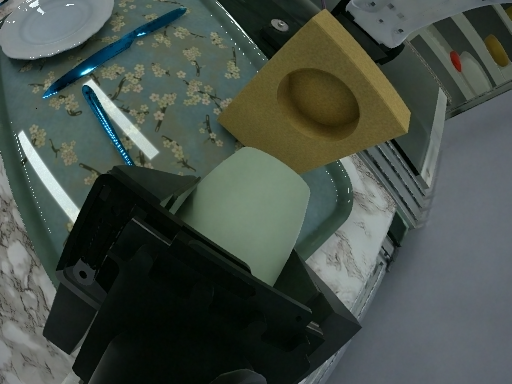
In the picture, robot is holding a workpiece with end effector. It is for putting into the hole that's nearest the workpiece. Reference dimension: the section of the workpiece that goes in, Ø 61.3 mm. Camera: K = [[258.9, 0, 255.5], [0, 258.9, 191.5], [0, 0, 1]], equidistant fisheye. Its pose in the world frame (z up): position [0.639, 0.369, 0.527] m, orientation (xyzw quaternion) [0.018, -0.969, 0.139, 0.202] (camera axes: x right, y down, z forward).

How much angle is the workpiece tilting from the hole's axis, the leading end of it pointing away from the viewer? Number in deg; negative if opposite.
-19
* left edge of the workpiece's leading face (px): [241, 148]
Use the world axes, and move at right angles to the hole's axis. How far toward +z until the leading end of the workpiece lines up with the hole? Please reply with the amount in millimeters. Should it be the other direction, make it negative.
9.6
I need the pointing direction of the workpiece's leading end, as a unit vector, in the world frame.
[-0.49, -0.82, 0.31]
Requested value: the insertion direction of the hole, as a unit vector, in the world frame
[-0.56, -0.83, 0.00]
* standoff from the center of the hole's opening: 57.5 mm
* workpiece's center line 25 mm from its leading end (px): [252, 205]
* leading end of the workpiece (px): [275, 171]
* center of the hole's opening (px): [316, 107]
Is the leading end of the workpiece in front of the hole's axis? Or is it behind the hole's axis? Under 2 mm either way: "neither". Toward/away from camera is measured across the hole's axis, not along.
behind
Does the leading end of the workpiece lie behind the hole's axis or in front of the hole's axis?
behind
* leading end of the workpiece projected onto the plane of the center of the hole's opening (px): [311, 116]
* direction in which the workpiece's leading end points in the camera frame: [0.55, -0.82, 0.14]
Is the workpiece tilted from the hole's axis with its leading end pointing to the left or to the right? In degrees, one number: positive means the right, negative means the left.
1
